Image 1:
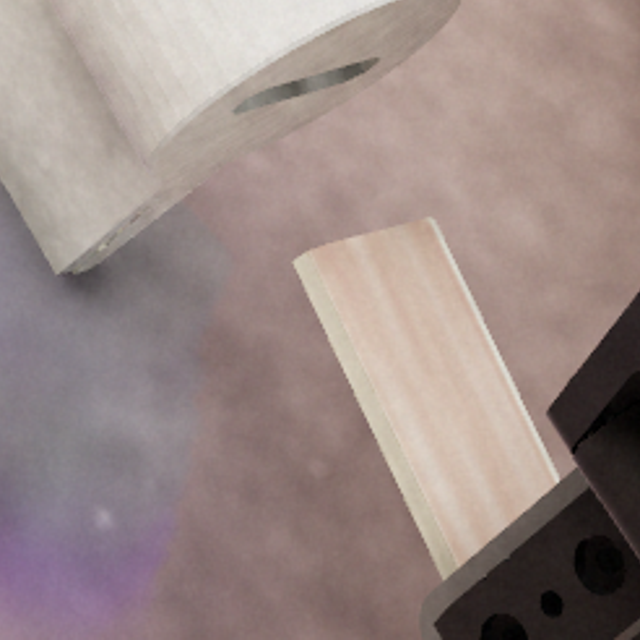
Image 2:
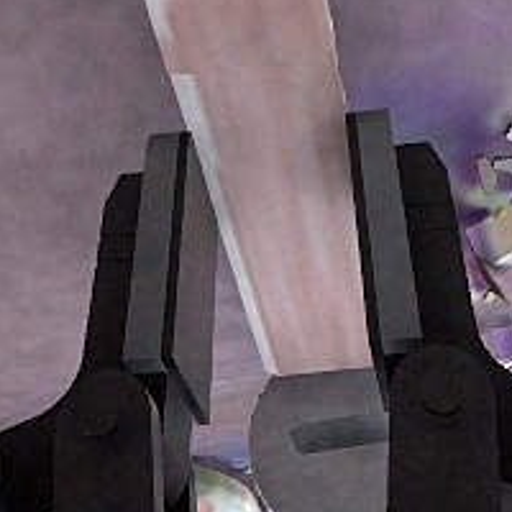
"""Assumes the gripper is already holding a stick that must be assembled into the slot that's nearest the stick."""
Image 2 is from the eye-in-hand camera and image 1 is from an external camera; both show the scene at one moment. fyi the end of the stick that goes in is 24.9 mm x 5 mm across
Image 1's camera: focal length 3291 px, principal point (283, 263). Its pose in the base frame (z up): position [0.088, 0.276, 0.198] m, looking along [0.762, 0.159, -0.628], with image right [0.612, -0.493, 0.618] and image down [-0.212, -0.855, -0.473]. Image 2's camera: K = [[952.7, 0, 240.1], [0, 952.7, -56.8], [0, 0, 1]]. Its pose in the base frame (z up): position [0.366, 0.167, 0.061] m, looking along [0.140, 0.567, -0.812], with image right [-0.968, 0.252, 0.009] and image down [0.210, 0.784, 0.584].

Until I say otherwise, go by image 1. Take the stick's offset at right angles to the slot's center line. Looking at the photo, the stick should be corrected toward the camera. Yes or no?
Yes

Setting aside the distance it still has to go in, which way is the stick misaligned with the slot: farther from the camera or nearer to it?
Farther

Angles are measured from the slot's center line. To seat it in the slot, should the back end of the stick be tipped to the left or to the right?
right

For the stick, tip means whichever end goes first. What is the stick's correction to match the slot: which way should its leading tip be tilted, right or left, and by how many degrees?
Left, 5 degrees

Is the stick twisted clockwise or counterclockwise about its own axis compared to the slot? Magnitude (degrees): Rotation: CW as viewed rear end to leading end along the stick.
2 degrees clockwise

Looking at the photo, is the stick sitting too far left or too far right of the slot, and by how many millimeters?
Too far left, 3.3 mm

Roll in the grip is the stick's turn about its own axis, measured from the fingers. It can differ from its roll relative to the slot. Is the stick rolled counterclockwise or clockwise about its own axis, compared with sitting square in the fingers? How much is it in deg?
1 degree counterclockwise

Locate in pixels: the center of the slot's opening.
(307, 85)

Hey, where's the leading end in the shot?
(364, 239)

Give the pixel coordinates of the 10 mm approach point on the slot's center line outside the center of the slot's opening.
(349, 157)

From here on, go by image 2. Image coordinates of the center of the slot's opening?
(352, 430)

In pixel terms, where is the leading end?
(330, 358)

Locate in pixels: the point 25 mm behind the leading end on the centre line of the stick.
(307, 272)

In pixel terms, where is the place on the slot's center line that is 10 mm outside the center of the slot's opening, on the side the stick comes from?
(343, 405)

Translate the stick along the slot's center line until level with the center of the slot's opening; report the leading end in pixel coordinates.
(348, 409)

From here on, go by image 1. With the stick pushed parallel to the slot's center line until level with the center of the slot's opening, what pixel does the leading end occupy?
(286, 103)

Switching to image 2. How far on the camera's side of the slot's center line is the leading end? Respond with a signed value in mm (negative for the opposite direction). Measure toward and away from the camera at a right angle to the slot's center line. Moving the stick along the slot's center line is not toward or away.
-4.4

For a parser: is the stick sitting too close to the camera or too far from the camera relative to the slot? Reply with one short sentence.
It is too far from the camera.
